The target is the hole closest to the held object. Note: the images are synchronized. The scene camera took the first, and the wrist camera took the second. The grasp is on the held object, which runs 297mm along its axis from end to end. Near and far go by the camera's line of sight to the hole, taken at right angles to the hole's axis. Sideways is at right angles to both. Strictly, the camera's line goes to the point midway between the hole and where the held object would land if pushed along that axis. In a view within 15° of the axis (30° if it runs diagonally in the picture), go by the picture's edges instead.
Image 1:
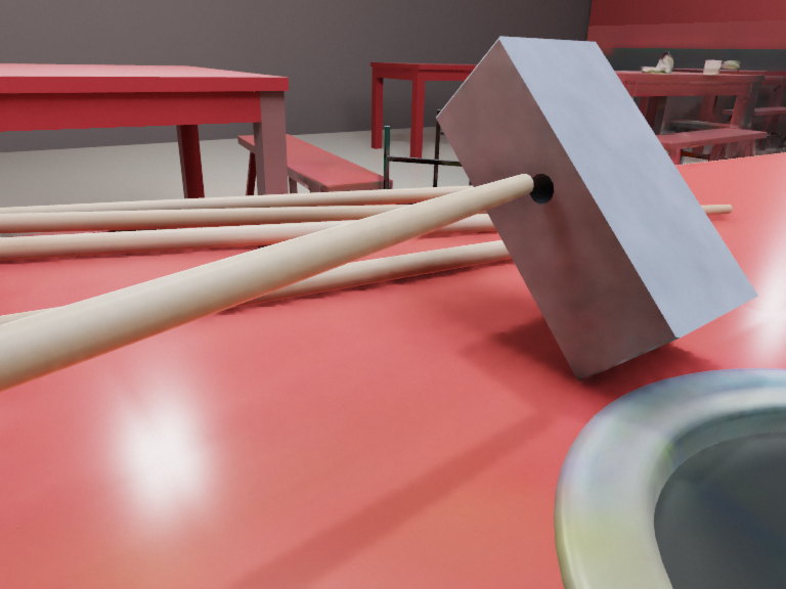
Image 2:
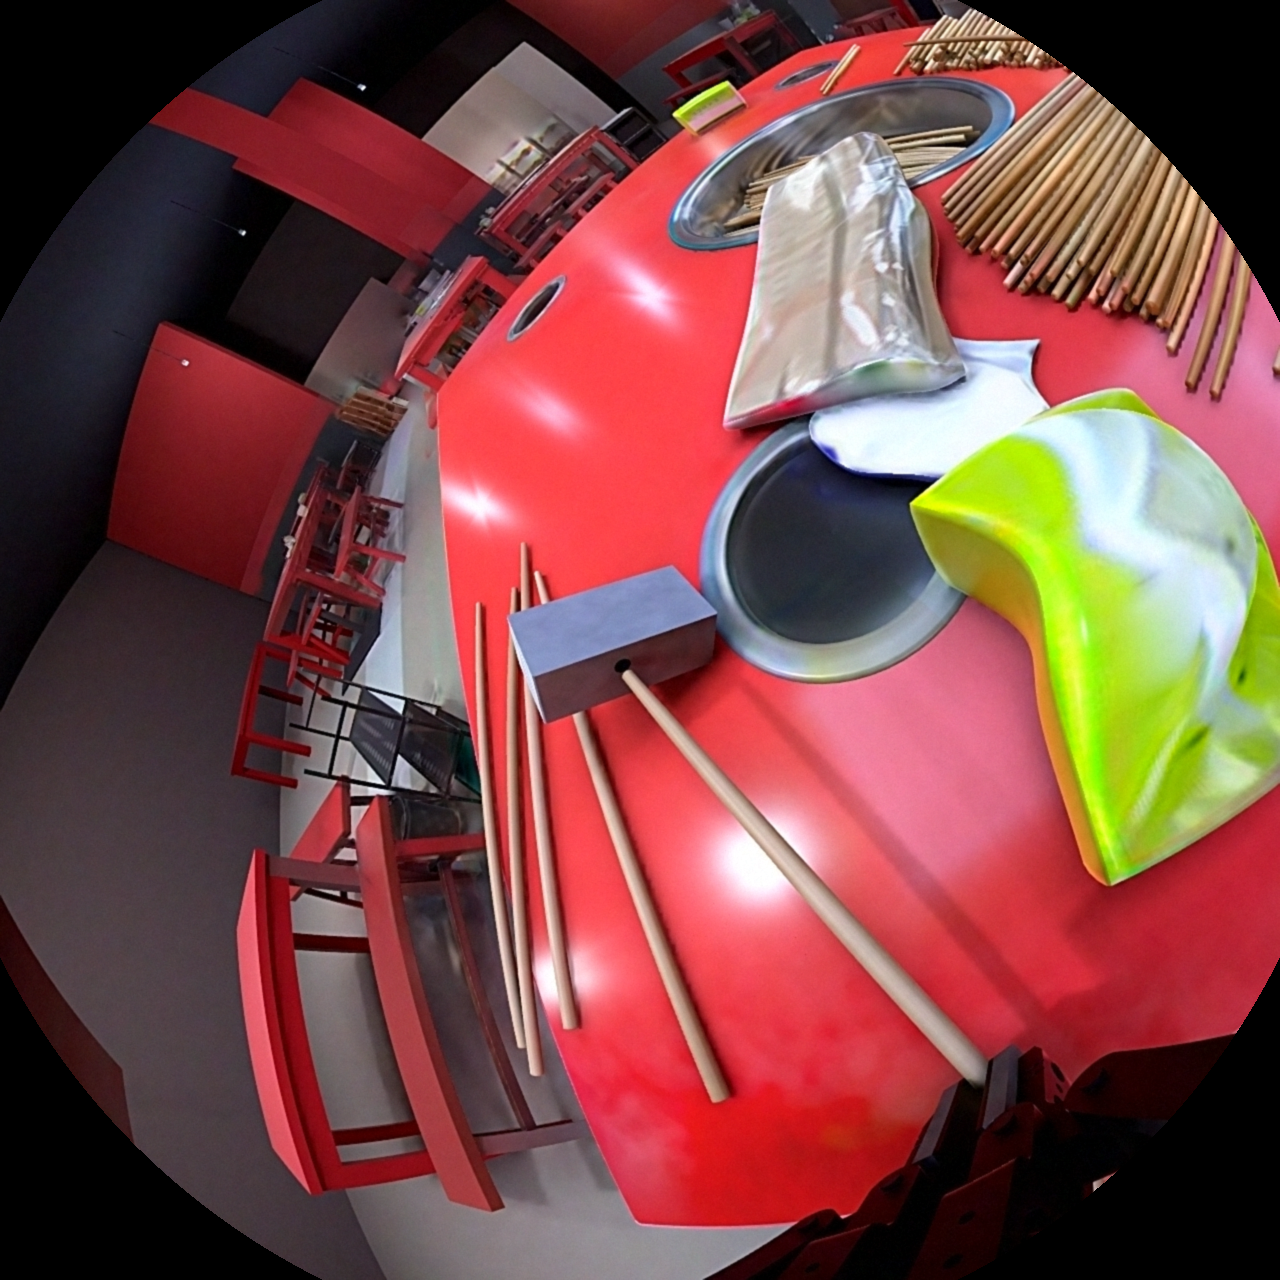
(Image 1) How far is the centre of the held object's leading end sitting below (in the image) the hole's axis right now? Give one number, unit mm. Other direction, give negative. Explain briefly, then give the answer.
Leading end at (526, 183), hole at (541, 189)
Gap along the axis ≈ 5.8 mm
Pushed straight in, it lands at (544, 180)
Its miss has a component of 7.8 px toward the top of the picture
Scale that way ≈ 4.78 px/mm
Offset = 7.8 / 4.78 = 1.6 mm
Answer: -1.6
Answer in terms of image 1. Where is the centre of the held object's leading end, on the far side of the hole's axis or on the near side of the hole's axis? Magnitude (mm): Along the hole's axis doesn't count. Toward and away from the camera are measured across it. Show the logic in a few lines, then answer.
Image 1: leading end at (526, 183), hole at (541, 189)
Image 2: leading end at (626, 673), hole at (622, 665)
Let g be the gap along the axis, d the offset away from image 1's camera, and s the offset downward in image 1
s ≈ -1.6 mm
In image 1 it looks 2.7 mm out along the axis: 0.62 g + 0.79 d + 0.01 s = 2.7
In image 2 it looks -0.3 mm across the axis (right is positive): -0.72 d + 0.69 s = -0.3
Solving: g = 5.8 mm, d = -1.1 mm
Answer: 1.1 mm to the near side
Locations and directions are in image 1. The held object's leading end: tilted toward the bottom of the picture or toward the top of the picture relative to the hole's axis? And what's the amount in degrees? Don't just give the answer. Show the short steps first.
Leading end at (526, 183)
50 mm back along its center line: (333, 247)
If it were straight, that would be at (317, 218)
The difference has a component of 31.5 px toward the bottom of the picture
At about 6.56 px/mm, that's 31.5 / 6.56 = 4.8 mm
Its back end leans asin(4.8 / 50) = 6° that way, so its leading end points toward the top of the picture
Answer: 6° up
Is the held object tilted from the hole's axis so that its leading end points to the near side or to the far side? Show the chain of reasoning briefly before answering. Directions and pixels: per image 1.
If it were straight, the held object would be seen about 39° from end-on
It's seen about 37° from end-on
Its back end leans 39 - 37 = 2° to the near side, so its leading end points to the far side
Answer: Far side
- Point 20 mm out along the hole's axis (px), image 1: (475, 200)
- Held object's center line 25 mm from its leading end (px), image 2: (666, 721)
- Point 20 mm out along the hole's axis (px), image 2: (647, 703)
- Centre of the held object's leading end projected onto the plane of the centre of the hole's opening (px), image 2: (619, 663)
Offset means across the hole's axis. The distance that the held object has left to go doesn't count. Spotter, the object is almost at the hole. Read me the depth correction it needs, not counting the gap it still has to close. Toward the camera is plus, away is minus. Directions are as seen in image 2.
-2.0 mm
